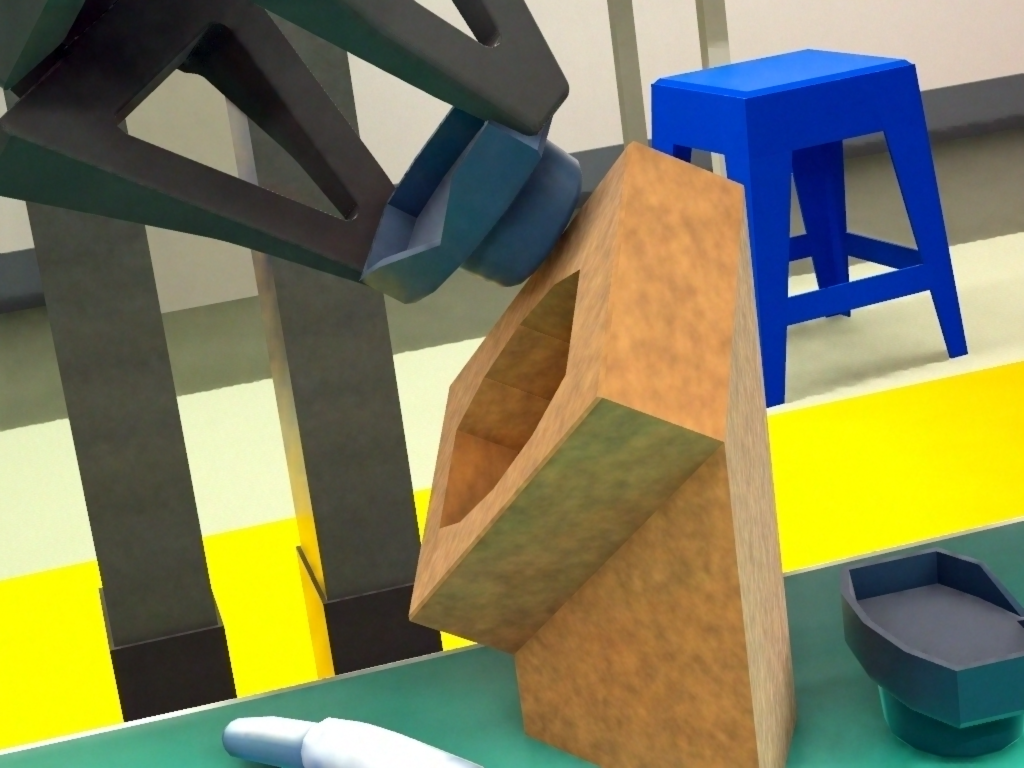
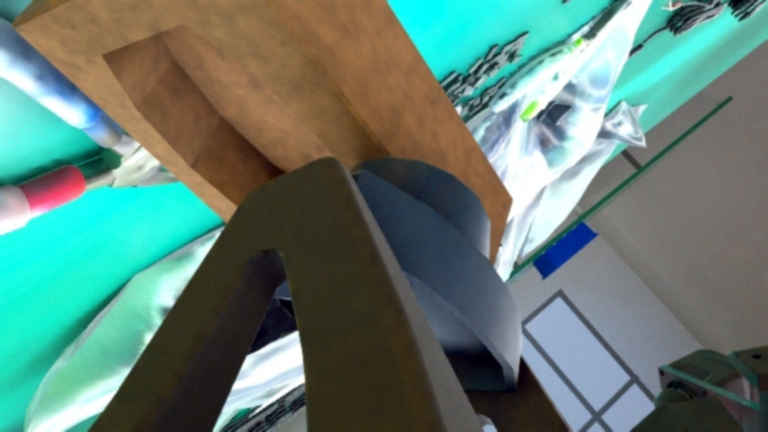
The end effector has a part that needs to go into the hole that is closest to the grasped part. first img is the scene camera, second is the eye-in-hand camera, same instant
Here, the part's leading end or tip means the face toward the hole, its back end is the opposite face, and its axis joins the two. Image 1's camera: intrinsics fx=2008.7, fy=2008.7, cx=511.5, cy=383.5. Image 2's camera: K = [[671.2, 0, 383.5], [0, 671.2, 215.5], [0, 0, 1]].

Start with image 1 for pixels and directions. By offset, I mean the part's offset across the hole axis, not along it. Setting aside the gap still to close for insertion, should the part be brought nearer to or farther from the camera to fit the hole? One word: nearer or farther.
nearer
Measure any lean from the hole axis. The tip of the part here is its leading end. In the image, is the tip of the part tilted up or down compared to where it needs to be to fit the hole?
down
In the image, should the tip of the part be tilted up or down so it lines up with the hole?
up
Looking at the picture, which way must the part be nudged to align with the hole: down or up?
Down
